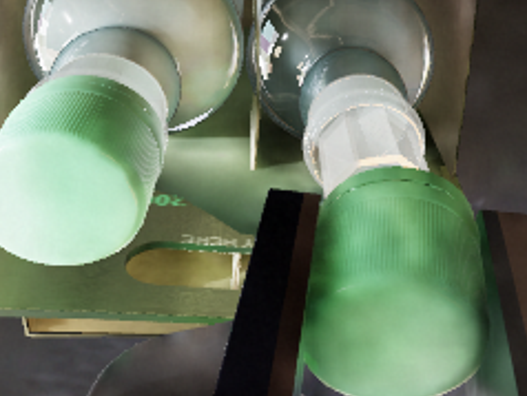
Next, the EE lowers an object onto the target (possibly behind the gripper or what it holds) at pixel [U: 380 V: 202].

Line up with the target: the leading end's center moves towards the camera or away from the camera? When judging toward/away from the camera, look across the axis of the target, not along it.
Away
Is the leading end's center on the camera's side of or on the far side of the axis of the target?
Camera's side
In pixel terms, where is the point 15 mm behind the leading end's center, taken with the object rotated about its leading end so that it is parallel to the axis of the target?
(414, 294)
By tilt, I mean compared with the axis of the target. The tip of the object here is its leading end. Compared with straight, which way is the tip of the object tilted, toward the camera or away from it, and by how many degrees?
Toward the camera, 3°
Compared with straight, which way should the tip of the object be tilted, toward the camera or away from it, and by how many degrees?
Away from the camera, 3°
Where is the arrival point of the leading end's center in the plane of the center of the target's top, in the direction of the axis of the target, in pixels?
(382, 179)
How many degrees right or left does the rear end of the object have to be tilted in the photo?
11° right.
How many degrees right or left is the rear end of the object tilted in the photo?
11° left.
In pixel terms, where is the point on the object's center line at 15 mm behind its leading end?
(395, 302)
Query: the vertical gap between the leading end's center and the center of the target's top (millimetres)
14.4
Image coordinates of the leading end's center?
(396, 228)
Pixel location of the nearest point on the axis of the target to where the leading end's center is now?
(393, 253)
